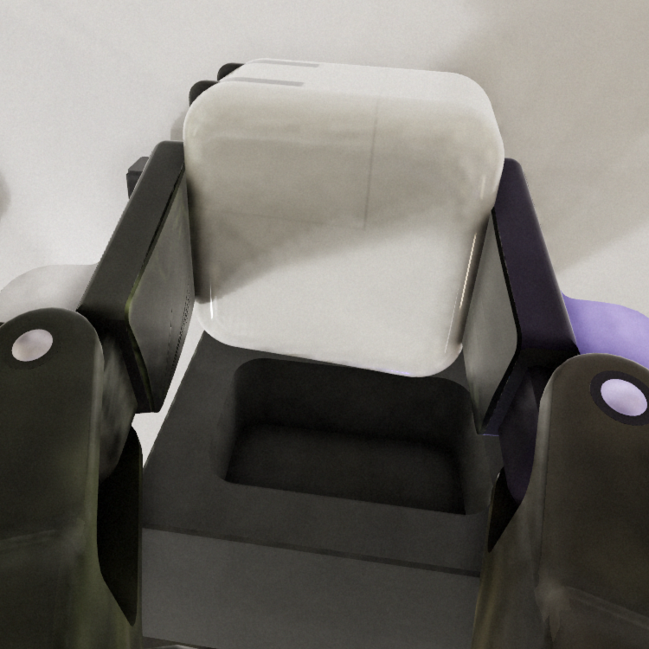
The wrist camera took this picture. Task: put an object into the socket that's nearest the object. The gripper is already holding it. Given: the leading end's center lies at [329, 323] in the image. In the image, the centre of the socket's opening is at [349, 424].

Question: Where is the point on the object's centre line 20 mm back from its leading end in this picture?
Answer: [337, 228]
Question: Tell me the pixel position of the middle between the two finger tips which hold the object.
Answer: [333, 192]
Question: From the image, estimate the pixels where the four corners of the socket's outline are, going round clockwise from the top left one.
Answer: [240, 355], [470, 381], [499, 520], [199, 478]
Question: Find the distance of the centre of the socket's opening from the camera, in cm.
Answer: 11.1 cm
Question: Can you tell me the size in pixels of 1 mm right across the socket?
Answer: 5.5
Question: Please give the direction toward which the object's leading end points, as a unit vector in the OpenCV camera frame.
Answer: [-0.03, 0.88, 0.48]
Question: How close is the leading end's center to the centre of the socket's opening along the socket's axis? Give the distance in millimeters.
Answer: 15.4 mm
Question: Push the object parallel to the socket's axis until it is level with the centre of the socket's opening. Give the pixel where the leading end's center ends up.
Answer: [325, 386]
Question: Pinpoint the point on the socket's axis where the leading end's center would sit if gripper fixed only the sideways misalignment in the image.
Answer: [356, 358]
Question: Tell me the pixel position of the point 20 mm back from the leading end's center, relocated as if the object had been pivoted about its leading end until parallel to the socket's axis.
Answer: [336, 227]
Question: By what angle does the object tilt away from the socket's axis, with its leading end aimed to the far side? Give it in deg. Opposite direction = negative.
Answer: +0.8
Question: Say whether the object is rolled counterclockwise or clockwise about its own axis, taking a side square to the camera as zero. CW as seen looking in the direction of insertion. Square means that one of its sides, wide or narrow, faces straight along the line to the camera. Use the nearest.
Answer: Clockwise
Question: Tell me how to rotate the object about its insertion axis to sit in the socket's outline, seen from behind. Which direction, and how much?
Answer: Counterclockwise, 4.9 degrees
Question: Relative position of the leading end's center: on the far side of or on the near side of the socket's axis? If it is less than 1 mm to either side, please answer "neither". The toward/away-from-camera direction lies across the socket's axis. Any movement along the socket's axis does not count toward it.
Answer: Far side
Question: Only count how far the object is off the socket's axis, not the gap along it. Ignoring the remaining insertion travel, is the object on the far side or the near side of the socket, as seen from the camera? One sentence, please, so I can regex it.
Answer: It is on the far side.
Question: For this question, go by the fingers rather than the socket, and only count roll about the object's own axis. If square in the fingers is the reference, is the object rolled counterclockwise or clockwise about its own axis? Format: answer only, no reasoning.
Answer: Clockwise
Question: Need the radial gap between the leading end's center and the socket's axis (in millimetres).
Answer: 10.7
